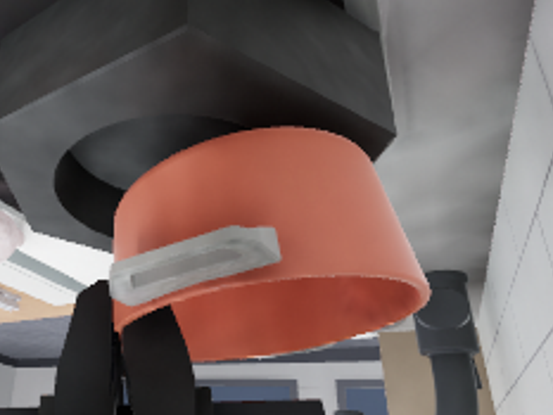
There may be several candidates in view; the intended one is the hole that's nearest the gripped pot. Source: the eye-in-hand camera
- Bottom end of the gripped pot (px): (231, 204)
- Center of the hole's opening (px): (168, 197)
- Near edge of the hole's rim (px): (159, 114)
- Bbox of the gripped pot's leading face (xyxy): [118, 122, 362, 254]
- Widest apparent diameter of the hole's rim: 241 px
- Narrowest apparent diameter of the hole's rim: 132 px
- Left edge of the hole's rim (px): (58, 200)
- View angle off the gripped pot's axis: 60 degrees
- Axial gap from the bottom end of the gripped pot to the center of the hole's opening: 6.8 mm
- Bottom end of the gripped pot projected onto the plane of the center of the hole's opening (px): (231, 187)
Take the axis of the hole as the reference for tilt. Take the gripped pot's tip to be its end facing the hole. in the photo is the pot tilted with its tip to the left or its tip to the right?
left
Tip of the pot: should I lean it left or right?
Right.
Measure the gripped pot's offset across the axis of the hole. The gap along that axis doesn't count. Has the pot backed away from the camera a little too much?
No
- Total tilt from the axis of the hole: 9 degrees
